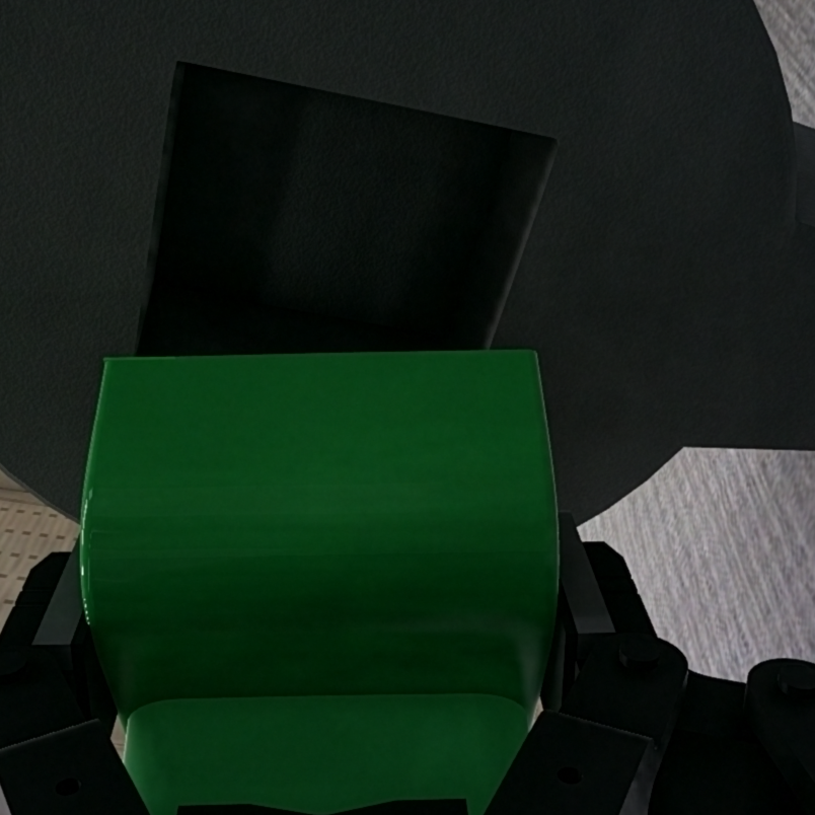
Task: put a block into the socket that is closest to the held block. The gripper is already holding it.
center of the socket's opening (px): (332, 267)
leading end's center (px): (326, 482)
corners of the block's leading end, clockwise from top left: (100, 356), (538, 349), (503, 581), (160, 587)
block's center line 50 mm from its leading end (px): (324, 777)
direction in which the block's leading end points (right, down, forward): [-0.02, -0.75, 0.66]
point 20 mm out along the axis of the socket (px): (331, 329)
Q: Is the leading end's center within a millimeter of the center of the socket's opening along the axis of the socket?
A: no
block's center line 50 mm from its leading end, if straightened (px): (323, 734)
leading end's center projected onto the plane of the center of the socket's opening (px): (328, 361)
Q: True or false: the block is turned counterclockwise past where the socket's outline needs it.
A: True
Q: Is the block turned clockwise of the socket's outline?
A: No.
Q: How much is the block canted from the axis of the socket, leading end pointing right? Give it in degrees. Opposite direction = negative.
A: 0
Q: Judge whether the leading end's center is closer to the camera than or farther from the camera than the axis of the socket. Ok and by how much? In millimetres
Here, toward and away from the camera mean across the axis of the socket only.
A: farther, 20.5 mm
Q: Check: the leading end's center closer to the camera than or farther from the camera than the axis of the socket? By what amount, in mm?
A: farther, 20.5 mm
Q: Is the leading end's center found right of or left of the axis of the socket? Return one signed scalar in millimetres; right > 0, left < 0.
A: -0.6
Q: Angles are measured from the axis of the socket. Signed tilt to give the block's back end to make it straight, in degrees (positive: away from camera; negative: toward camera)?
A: -13°
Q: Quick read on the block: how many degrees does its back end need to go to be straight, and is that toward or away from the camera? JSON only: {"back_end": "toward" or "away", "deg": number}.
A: {"back_end": "toward", "deg": 13}
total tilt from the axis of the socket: 13°
